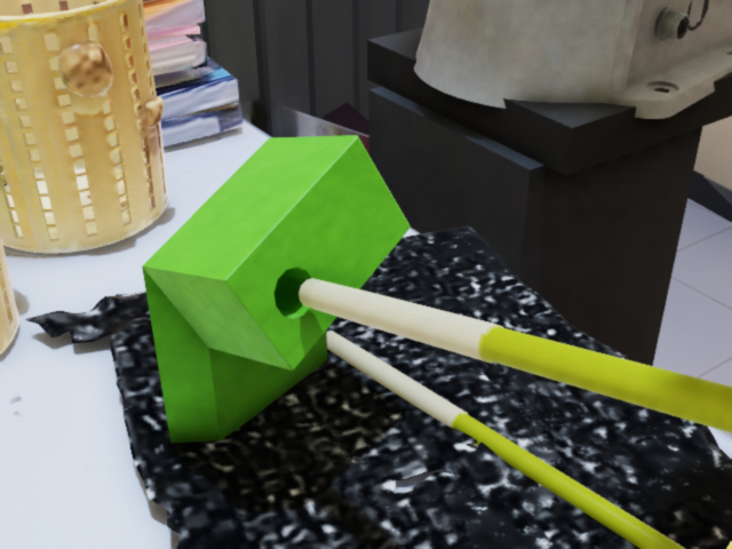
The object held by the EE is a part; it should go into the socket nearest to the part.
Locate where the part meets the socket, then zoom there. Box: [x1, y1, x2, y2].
[270, 220, 420, 370]
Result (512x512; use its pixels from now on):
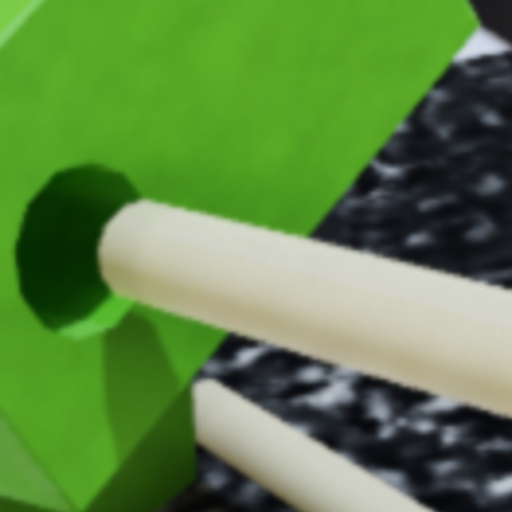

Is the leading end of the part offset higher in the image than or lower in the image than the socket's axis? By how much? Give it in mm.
higher, 0.7 mm

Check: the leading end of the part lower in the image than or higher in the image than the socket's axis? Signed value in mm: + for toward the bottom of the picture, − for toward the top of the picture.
-0.7

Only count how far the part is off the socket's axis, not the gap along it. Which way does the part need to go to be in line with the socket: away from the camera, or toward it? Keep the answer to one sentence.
It needs to go toward the camera.

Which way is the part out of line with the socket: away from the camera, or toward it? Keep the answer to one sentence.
It is out of line away from the camera.

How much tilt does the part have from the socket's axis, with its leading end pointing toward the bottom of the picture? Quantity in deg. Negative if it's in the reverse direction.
-4

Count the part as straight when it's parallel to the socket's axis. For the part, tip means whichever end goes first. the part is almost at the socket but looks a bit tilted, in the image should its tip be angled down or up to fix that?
its tip should be angled down.

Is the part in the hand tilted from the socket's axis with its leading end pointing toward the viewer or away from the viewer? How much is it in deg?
away, 3 degrees

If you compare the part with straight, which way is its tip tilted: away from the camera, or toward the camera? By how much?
Away from the camera, 3 degrees

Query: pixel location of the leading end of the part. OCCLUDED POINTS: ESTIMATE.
[128, 247]

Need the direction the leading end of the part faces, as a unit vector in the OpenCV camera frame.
[-0.63, -0.15, 0.77]

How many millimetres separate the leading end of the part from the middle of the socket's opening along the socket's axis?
2.6 mm

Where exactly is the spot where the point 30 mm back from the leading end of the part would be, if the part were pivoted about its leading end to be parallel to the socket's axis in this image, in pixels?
[417, 296]

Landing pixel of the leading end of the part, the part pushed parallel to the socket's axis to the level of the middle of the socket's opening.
[106, 243]
